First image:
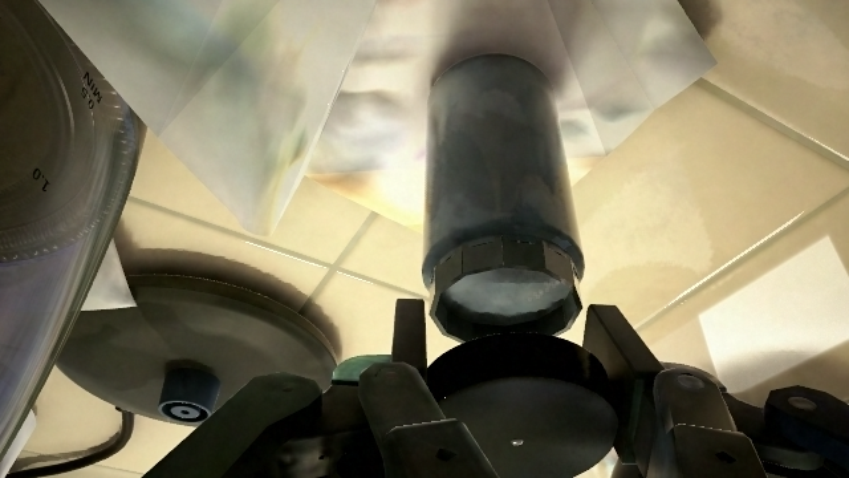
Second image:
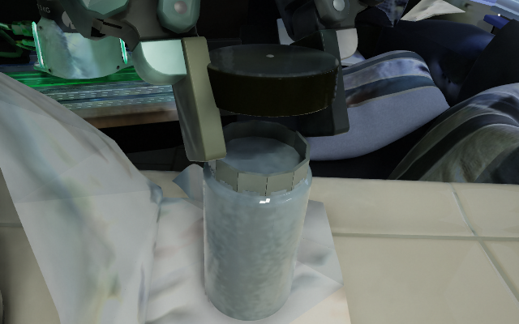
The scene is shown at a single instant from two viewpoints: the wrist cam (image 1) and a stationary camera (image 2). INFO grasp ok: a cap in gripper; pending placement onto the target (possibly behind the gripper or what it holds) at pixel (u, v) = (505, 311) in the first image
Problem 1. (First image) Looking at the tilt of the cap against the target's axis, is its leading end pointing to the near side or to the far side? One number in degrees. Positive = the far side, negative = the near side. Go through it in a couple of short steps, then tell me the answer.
Leading end at [511, 393]
10 mm back along its center line: [516, 431]
If it were straight, that would be at [514, 435]
The difference has a component of 2.7 px to the near side
At about 1.92 px/mm, that's 2.7 / 1.92 = 1.4 mm
Its back end leans asin(1.4 / 10) = 8° that way, so its leading end points to the far side
Answer: 8
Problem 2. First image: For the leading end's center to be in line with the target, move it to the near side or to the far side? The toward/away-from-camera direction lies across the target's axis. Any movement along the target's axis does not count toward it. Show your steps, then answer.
The first image: leading end at [511, 393], target at [505, 311]
The second image: leading end at [268, 93], target at [260, 144]
Let g be the gap along the axis, d the offset away from the first image's camera, and s the offset to the right in the first image
s ≈ 0.1 mm
In the first image it looks 19.1 mm out along the axis: 0.83 g + 0.56 d = 19.1
In the second image it looks 17.5 mm out along the axis: 0.84 g - 0.41 d + 0.36 s = 17.5
Solving: g = 21.7 mm, d = 1.9 mm
Answer: near side
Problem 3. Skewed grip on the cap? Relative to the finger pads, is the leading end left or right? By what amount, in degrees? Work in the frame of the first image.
0°
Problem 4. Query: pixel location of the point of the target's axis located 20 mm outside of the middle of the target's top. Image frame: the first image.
[510, 382]
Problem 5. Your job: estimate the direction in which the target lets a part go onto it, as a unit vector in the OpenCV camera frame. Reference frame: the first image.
[0.02, -0.76, 0.65]
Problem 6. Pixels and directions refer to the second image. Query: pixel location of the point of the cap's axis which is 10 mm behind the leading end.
[269, 63]
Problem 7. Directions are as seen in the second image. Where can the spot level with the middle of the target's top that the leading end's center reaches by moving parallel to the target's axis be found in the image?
[263, 147]
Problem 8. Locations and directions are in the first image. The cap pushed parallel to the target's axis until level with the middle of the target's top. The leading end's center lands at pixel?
[505, 315]
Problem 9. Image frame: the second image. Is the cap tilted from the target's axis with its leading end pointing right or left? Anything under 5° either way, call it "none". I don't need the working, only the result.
none
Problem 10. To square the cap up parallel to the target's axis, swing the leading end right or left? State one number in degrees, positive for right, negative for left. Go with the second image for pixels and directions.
-4
